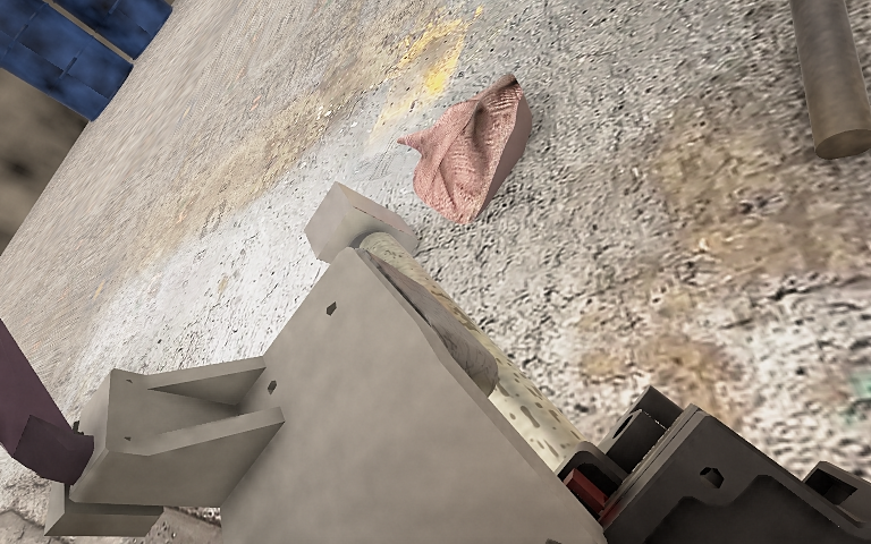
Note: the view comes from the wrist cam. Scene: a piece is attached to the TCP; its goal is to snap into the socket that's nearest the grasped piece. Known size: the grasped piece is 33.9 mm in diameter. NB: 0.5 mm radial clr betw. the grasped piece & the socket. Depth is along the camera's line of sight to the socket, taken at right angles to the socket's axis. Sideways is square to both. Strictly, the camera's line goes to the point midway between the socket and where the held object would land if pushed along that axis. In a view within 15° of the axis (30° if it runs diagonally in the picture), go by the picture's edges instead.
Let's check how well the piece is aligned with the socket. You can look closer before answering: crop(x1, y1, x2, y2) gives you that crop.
crop(310, 190, 430, 310)
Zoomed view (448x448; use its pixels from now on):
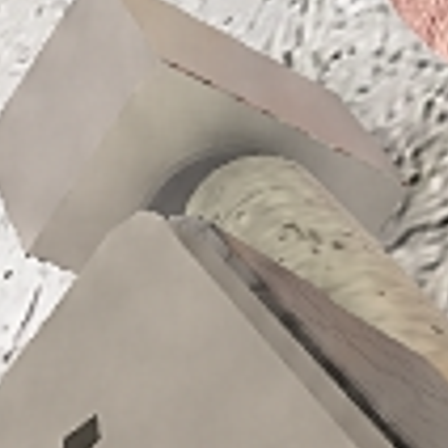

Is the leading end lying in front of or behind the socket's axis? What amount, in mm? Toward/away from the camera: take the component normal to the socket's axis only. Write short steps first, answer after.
Leading end at [257, 228], socket at [219, 221]
Gap along the axis ≈ 11.1 mm
Pushed straight in, it lands at [240, 203]
Its miss has a component of 3.9 px toward the viewer
Scale that way ≈ 3.57 px/mm
Offset = 3.9 / 3.57 = 1.1 mm
Answer: in front, 1.1 mm

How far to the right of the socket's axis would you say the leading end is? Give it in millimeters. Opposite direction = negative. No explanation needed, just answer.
6.3

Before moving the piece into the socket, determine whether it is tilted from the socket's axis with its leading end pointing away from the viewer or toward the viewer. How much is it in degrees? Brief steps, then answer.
If it were straight, the piece would be seen about 38° from end-on
It's seen about 25° from end-on
Its rear end leans 38 - 25 = 13° toward the viewer, so its leading end points away from the viewer
Answer: away, 13°
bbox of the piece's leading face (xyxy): [181, 155, 330, 300]
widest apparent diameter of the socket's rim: 156 px
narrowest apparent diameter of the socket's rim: 124 px
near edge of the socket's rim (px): [183, 167]
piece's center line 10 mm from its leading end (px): [269, 244]
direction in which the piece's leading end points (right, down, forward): [-0.37, -0.37, 0.85]
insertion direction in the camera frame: [-0.43, -0.55, 0.72]
